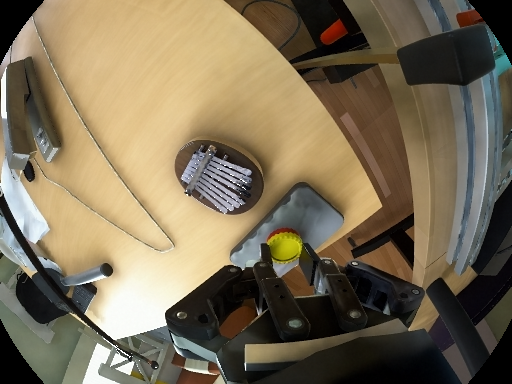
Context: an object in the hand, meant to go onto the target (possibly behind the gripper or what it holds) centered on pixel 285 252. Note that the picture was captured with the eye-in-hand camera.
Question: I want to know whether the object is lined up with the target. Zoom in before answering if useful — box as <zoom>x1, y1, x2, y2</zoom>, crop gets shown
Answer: <zoom>210, 180, 310, 280</zoom>
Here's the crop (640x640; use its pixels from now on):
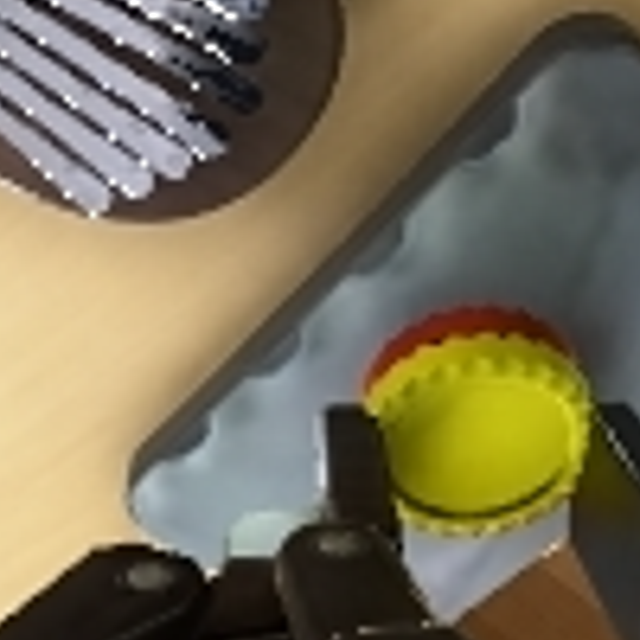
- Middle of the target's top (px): (483, 461)
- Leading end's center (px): (474, 423)
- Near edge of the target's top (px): (467, 377)
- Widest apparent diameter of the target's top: 231 px
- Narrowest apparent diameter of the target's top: 160 px
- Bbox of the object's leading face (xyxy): [355, 330, 591, 505]
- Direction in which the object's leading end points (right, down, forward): [-0.02, -0.45, 0.89]
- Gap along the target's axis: 0 mm
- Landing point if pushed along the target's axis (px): (474, 422)
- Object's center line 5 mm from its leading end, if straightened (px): (479, 449)
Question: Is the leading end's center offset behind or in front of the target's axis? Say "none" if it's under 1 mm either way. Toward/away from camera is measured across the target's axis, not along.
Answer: In front
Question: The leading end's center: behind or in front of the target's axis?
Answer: In front
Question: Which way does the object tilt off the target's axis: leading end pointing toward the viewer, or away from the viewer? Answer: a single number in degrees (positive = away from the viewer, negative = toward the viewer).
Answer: 0.4
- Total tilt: 0.7°
